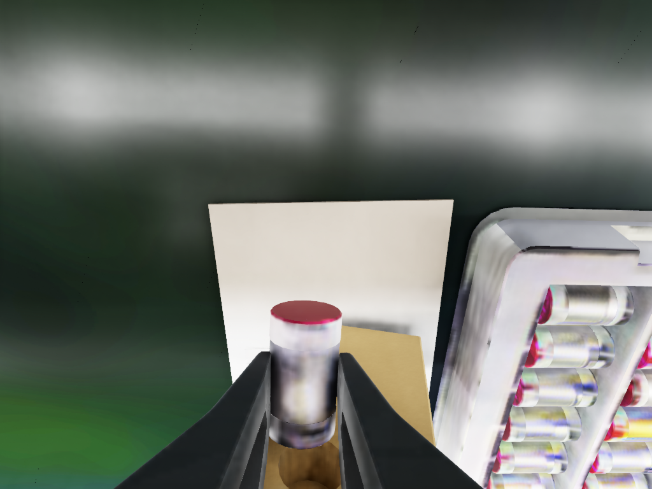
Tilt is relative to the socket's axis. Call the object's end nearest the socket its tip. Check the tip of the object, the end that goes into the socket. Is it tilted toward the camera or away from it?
Toward the camera

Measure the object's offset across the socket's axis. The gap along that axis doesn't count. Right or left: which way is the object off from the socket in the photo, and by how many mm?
Left, 4 mm

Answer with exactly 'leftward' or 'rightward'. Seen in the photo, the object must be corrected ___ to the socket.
rightward

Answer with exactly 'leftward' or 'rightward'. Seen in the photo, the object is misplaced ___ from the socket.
leftward

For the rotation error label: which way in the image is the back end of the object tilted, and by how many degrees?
Left, 2°

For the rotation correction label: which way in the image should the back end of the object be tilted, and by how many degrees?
Right, 2°

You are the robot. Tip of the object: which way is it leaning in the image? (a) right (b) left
a
